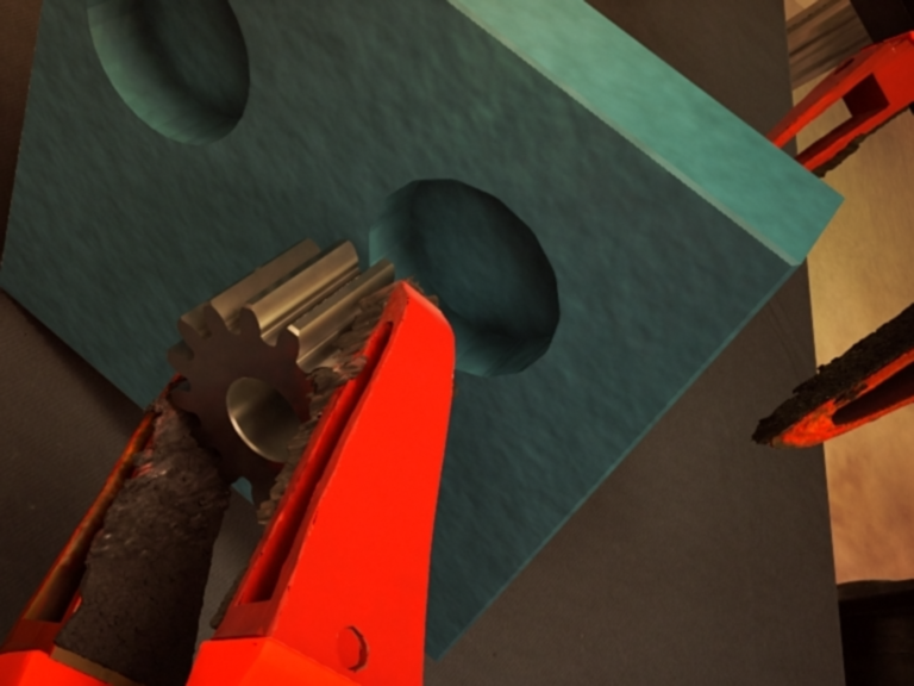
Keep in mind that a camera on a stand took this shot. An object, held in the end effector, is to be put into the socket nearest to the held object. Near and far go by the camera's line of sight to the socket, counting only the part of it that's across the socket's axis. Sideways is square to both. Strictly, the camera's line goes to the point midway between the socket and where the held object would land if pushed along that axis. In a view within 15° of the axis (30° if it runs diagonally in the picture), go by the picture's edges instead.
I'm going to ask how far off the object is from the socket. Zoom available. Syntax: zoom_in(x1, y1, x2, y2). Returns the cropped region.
zoom_in(120, 20, 640, 540)
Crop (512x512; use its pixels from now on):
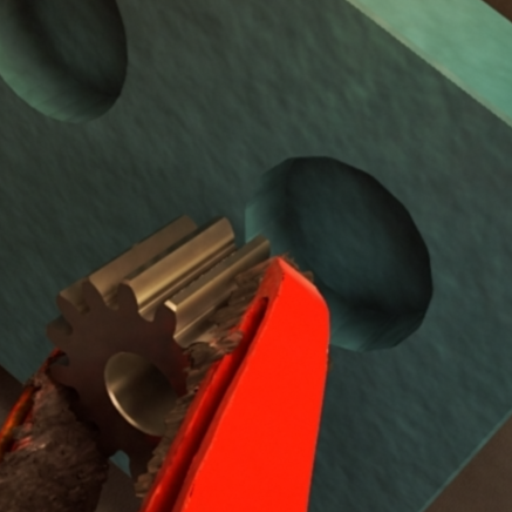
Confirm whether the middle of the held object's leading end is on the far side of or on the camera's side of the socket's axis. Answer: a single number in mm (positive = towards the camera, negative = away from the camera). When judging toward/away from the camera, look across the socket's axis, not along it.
-1.5
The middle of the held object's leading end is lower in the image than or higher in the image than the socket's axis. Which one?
higher
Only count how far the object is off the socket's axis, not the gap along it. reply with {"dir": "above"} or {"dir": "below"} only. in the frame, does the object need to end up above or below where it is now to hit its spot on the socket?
{"dir": "below"}
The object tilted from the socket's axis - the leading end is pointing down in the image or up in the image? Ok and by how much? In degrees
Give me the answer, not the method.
down, 1.6°
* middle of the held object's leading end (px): x=233, y=322
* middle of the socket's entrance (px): x=334, y=257
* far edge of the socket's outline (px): x=277, y=306
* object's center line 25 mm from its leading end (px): x=143, y=394
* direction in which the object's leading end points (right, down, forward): [0.52, -0.46, 0.72]
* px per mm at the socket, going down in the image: 5.1
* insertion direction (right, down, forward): [0.51, -0.49, 0.71]
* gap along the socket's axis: 29.8 mm
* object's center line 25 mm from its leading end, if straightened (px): x=145, y=398
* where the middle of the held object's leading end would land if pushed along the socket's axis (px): x=319, y=248
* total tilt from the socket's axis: 1.8°
